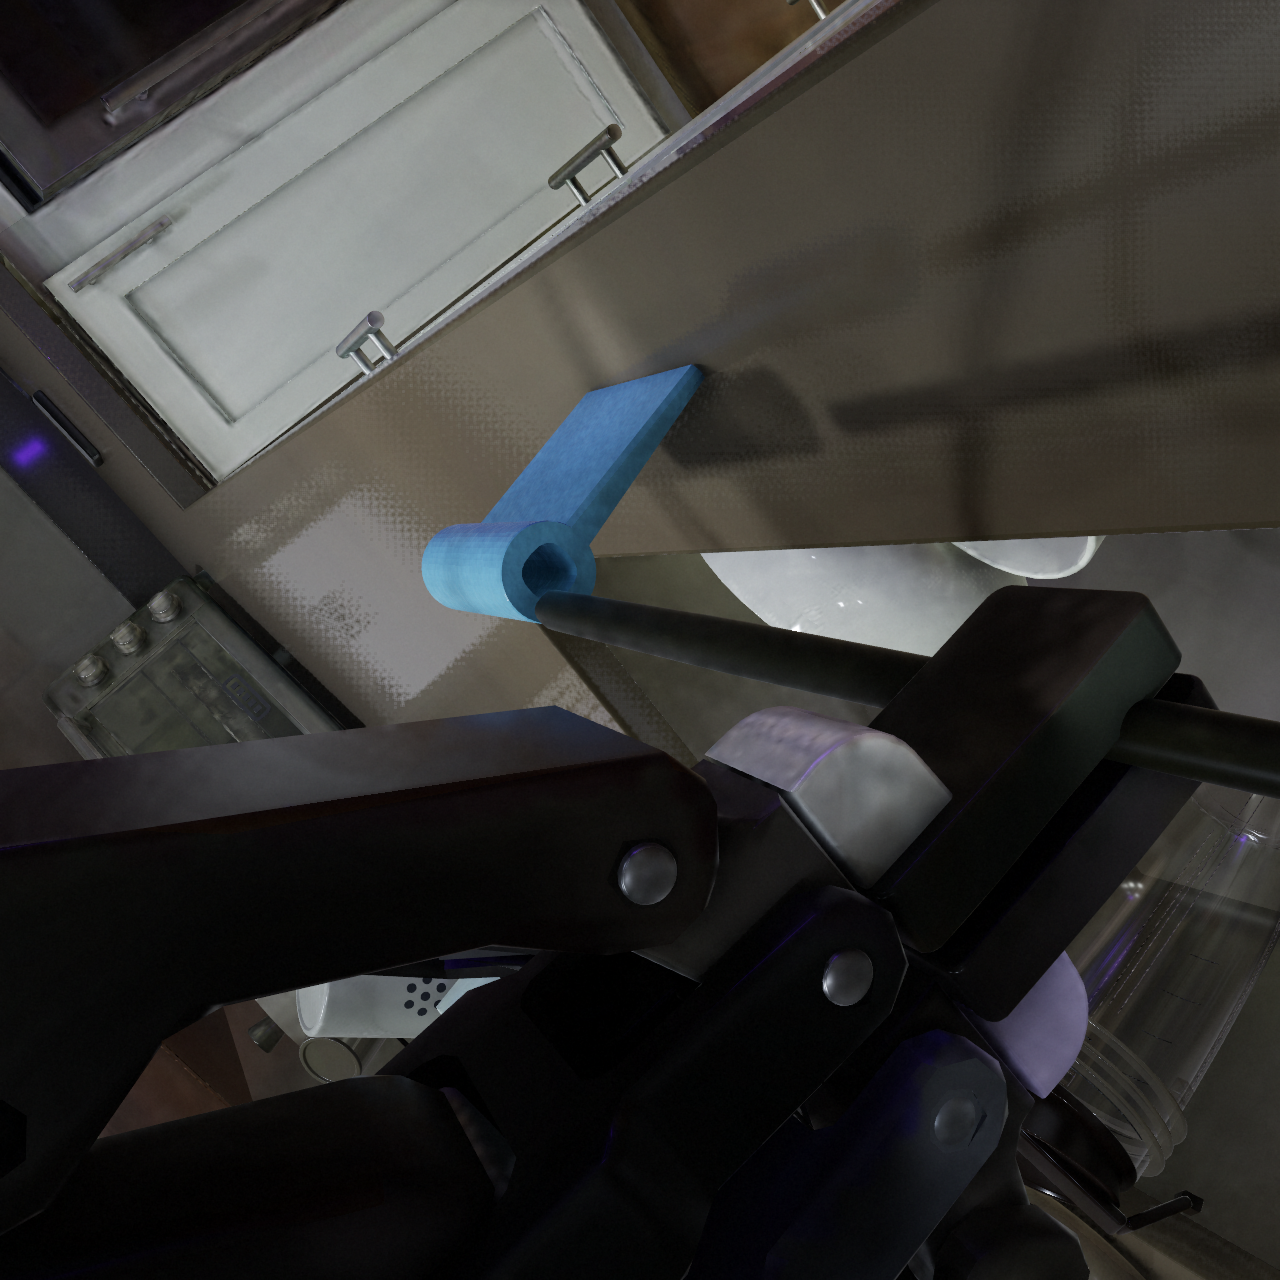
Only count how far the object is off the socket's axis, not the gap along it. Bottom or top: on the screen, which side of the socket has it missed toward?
bottom

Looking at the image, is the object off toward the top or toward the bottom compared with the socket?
It's off toward the bottom of the image.

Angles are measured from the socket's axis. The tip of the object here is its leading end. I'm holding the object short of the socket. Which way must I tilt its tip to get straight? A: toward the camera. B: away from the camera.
A

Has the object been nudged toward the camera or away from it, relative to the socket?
Toward it
